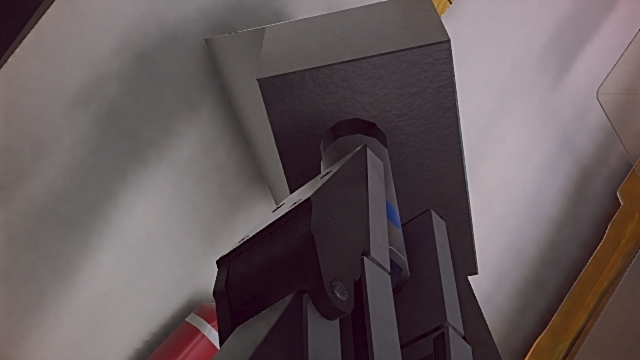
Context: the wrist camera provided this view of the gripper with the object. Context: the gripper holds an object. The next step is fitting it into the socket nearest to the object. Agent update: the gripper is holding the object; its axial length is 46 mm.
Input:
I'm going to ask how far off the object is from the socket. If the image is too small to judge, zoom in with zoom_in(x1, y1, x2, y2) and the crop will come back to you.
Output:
zoom_in(270, 90, 410, 230)
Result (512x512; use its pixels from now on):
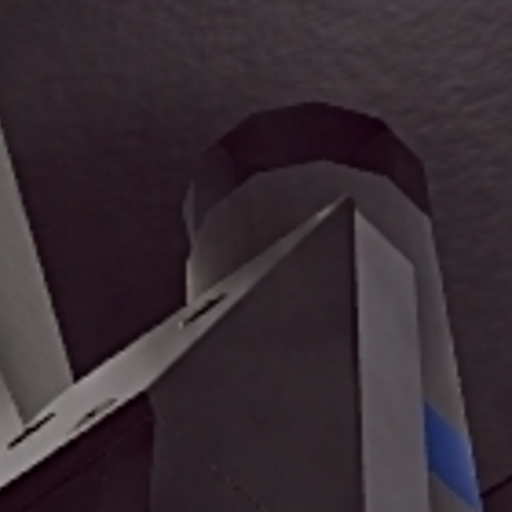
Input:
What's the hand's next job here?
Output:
Swing the object's back end 3° toward the camera, pivoting on its leading end. Shift the object 2.5 mm away from the camera. Then push it straight in.
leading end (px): [313, 266]
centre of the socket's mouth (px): [307, 213]
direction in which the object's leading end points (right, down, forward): [-0.01, -0.58, 0.82]
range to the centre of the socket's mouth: 20.3 cm
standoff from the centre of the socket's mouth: 12.9 mm
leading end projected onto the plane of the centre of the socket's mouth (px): [305, 186]
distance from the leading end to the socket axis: 2.5 mm
